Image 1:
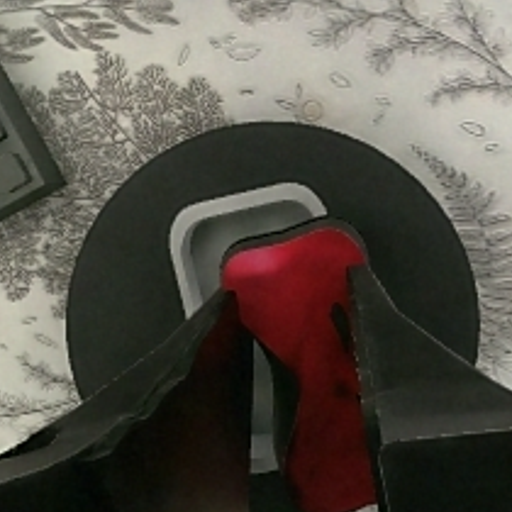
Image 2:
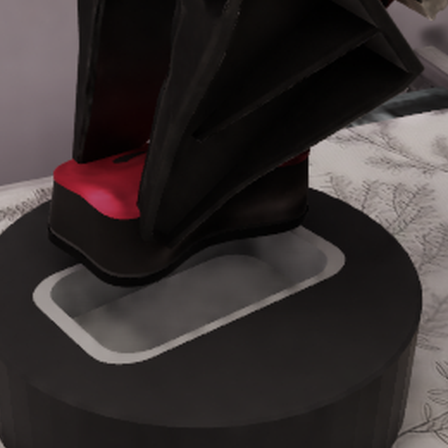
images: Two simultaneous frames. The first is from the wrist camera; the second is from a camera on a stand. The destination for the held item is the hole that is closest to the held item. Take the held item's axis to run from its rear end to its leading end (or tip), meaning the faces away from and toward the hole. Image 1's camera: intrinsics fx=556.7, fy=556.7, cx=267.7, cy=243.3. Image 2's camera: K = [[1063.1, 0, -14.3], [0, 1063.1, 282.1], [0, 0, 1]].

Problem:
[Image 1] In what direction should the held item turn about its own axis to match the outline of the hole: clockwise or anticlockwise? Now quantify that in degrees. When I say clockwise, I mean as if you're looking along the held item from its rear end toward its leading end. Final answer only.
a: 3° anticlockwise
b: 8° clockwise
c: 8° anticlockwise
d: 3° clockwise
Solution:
d
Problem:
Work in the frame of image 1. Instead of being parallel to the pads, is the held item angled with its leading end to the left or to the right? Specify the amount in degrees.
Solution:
Left, 7°
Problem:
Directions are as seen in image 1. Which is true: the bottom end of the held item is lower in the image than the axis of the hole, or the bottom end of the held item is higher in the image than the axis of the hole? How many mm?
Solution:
Lower, 2.9 mm
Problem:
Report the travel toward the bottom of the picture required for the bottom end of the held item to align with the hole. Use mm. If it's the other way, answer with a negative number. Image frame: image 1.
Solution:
-2.9
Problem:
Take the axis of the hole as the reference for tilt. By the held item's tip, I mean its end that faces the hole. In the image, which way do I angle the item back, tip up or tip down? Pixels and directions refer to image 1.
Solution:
Tip down
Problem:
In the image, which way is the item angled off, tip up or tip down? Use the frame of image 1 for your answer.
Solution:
Tip up
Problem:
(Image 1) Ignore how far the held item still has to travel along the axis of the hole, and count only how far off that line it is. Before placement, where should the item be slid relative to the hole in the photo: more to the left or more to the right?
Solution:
It should be slid more to the left.
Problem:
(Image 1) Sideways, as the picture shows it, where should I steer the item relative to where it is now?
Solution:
Further left
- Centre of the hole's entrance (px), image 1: [271, 332]
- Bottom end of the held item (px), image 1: [317, 349]
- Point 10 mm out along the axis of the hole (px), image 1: [270, 340]
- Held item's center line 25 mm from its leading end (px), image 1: [324, 386]
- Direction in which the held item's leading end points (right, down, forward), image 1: [0.03, -0.19, 0.98]
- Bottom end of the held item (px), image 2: [178, 225]
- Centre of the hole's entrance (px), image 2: [188, 275]
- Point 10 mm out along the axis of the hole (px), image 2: [188, 246]
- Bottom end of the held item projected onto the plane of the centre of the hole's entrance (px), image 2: [178, 249]
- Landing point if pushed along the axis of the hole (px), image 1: [315, 341]
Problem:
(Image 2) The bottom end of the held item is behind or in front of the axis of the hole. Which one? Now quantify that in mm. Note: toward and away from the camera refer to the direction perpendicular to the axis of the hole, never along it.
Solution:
Behind, 13.7 mm
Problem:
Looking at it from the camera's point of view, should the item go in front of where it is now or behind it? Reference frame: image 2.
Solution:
front
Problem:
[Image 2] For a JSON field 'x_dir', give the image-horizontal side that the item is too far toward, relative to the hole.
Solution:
left
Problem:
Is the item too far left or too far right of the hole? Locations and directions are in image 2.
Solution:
left
